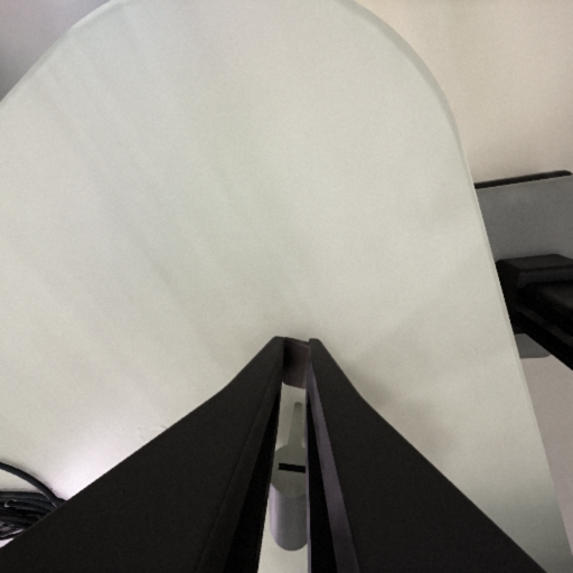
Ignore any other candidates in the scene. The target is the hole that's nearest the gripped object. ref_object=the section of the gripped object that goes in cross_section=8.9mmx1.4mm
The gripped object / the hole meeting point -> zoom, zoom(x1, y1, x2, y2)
zoom(170, 270, 420, 520)
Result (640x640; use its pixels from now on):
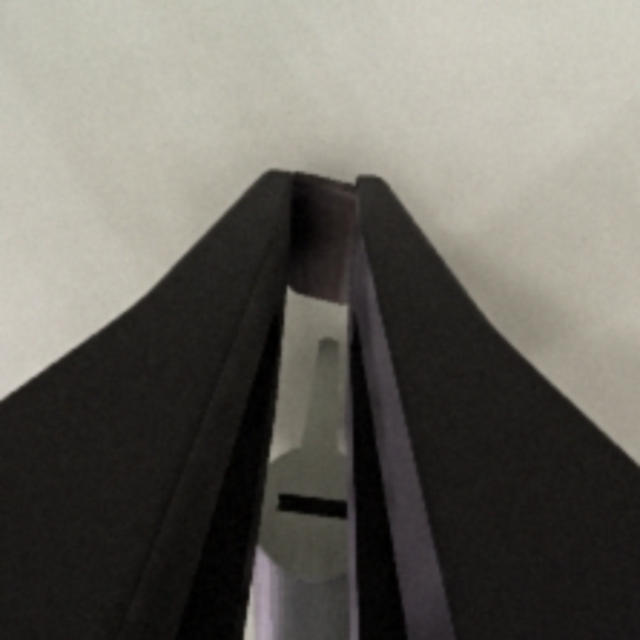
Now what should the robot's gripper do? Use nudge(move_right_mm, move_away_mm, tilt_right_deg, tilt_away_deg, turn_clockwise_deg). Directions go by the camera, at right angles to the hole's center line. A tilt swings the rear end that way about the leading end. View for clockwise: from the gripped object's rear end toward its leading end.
nudge(-0.2, -9.3, 0, 8, -13)
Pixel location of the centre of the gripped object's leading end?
(319, 295)
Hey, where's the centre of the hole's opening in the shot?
(313, 506)
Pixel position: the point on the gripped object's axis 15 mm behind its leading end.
(321, 213)
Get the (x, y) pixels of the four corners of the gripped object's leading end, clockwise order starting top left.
(291, 282), (351, 300), (348, 309), (287, 290)
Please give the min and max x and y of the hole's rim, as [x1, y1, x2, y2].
[276, 493, 350, 519]
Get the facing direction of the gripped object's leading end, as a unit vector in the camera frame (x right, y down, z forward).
[0.00, 0.86, 0.52]
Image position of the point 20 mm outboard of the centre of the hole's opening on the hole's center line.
(315, 403)
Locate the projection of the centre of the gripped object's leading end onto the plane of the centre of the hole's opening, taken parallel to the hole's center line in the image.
(316, 441)
